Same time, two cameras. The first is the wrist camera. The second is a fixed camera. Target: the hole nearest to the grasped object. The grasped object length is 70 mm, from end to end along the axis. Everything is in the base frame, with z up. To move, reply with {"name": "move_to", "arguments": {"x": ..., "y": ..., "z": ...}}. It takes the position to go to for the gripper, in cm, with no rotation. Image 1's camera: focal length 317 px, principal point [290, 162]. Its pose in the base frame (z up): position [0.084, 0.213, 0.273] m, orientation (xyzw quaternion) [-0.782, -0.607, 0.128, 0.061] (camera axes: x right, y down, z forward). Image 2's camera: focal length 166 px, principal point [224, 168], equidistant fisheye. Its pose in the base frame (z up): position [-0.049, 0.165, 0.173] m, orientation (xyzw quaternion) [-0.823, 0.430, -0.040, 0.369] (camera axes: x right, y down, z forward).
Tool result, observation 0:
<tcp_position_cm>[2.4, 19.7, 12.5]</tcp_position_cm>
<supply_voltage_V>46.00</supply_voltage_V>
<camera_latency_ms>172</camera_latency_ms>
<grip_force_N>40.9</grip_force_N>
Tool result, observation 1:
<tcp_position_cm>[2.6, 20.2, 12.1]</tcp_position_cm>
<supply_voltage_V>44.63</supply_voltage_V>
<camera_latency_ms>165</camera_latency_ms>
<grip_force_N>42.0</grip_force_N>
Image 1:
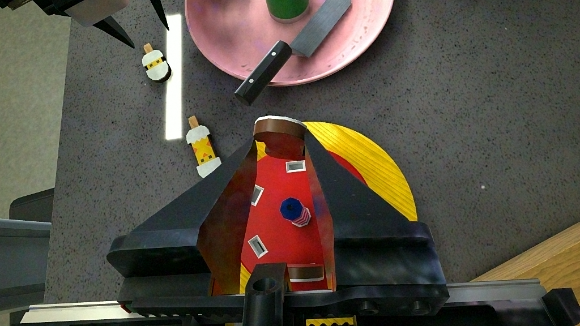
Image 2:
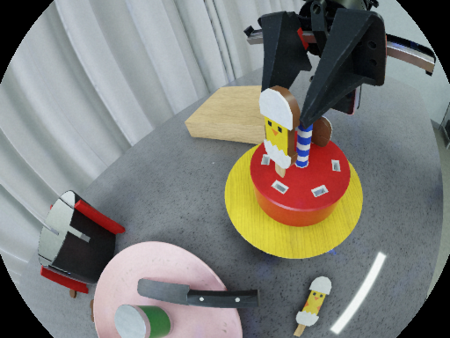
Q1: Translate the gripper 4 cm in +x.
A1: {"name": "move_to", "arguments": {"x": 6.6, "y": 20.2, "z": 12.1}}
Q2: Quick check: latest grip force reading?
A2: 42.0 N
